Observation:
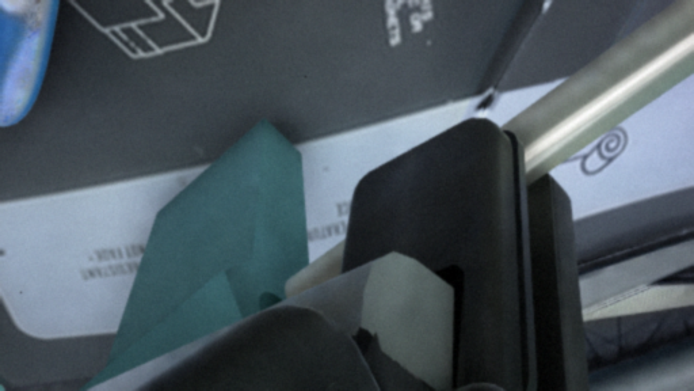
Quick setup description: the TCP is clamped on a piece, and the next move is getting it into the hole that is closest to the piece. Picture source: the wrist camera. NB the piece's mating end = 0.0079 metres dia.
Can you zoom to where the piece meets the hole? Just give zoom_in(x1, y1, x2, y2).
zoom_in(220, 251, 360, 391)
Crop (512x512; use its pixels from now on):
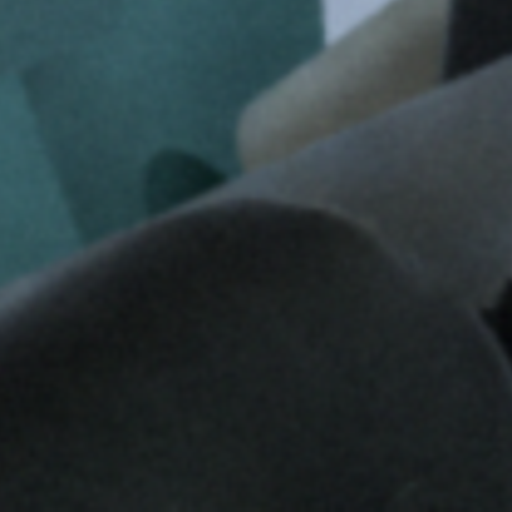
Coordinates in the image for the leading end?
[293, 200]
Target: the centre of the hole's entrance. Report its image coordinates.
[230, 253]
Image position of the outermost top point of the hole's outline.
[154, 153]
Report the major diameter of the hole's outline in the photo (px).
251
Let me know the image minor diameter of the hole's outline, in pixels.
103
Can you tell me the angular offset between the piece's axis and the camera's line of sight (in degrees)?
63.5
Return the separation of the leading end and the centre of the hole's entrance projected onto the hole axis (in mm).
3.2
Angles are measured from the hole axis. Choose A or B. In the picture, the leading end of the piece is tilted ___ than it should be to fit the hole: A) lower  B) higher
B
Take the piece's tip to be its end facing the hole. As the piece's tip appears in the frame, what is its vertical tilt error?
Tip tilted up
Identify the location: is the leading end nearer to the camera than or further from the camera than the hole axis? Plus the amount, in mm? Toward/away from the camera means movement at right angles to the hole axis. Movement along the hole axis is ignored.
0.4 mm further
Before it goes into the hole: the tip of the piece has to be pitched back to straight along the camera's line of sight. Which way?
Toward the lens
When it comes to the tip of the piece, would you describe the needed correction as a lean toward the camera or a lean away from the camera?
Toward
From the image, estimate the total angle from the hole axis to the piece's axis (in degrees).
5.1
